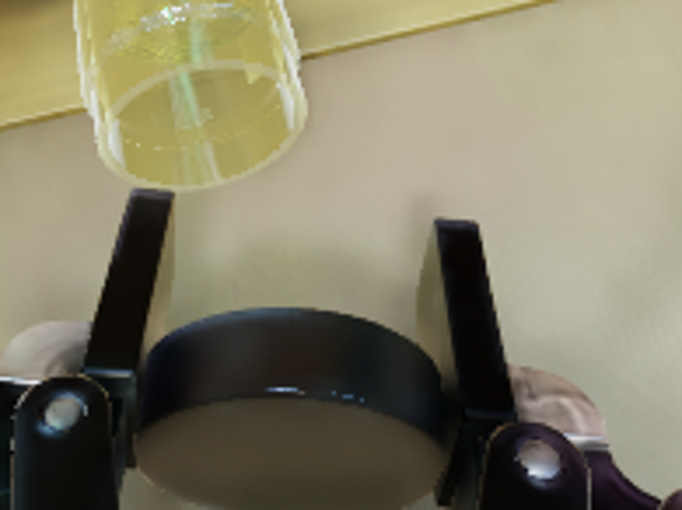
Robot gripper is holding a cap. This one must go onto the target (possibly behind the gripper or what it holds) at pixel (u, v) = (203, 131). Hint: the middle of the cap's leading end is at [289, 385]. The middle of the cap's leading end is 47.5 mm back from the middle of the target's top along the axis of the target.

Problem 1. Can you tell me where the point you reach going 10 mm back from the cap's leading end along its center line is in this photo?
[288, 453]
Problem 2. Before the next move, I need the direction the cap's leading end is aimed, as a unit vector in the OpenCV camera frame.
[0.06, -0.69, 0.72]
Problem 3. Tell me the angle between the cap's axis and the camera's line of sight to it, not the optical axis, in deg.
64 degrees
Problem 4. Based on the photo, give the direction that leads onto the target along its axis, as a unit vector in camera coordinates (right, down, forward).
[-0.20, -0.75, 0.63]
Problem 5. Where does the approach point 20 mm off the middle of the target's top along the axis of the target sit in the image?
[224, 225]
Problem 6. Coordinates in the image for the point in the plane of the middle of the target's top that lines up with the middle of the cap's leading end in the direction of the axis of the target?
[227, 132]
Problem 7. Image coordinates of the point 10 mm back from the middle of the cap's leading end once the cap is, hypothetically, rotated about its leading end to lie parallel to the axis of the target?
[306, 454]
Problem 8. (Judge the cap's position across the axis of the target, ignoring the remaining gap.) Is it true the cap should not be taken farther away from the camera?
Yes
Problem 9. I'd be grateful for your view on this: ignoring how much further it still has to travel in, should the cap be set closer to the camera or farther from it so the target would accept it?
closer
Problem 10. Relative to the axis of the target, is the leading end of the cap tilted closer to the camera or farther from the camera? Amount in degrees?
farther, 8 degrees
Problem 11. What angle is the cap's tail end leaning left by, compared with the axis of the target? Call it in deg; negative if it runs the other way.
14
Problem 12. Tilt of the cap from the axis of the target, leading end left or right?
right
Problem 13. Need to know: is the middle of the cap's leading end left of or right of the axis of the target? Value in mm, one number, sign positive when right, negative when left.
4.2
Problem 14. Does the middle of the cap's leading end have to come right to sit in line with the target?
no
